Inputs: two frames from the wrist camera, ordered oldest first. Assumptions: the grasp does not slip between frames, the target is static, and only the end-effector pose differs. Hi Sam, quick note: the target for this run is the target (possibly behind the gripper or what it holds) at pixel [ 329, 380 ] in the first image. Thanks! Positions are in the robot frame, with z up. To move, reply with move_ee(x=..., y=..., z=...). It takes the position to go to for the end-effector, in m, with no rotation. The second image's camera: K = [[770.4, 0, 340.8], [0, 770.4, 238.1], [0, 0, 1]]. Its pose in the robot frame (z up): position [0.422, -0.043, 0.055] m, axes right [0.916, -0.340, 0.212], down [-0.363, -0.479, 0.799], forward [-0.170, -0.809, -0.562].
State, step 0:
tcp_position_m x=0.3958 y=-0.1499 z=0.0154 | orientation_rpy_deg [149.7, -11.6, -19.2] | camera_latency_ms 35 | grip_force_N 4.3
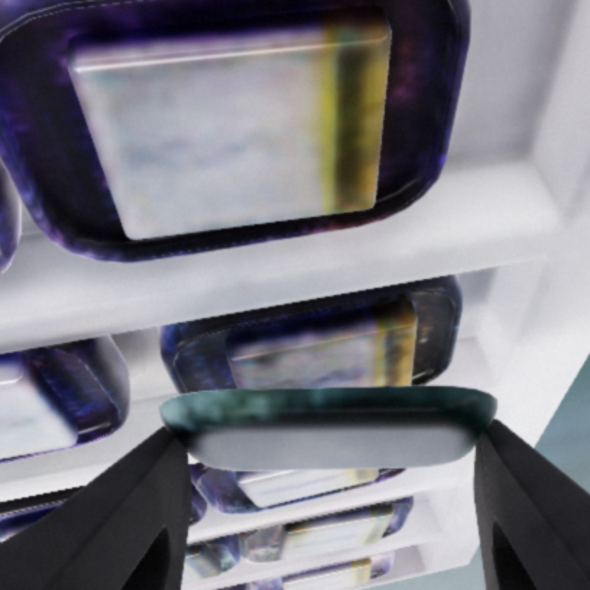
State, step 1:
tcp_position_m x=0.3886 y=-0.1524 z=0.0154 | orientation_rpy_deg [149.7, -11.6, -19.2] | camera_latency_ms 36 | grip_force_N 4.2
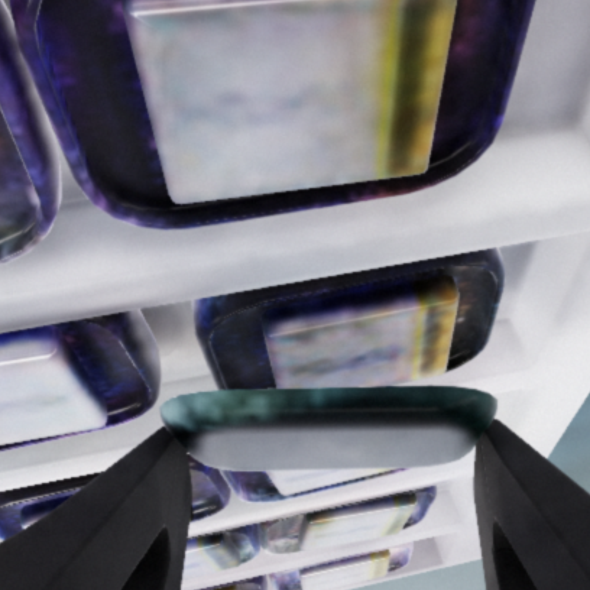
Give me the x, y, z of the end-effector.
x=0.3886 y=-0.1524 z=0.0154
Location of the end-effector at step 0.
x=0.3958 y=-0.1499 z=0.0154
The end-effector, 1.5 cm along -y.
move_ee(x=0.3886, y=-0.1674, z=0.0154)
